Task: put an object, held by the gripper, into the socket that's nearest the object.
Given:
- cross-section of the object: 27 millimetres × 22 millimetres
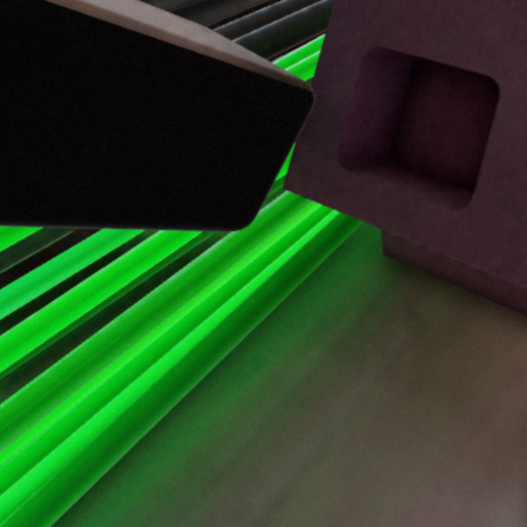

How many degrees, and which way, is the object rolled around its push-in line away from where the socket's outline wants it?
8° clockwise.

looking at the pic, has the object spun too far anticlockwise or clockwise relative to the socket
clockwise

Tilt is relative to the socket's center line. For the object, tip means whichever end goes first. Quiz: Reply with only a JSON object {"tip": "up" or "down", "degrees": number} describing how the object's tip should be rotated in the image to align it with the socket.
{"tip": "up", "degrees": 9}

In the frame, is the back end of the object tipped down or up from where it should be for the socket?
up

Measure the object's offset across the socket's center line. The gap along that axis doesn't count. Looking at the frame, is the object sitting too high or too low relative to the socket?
Too low

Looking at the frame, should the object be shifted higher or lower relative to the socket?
Higher

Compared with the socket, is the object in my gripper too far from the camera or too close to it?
It's too far from the camera.

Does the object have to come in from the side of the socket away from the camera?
Yes
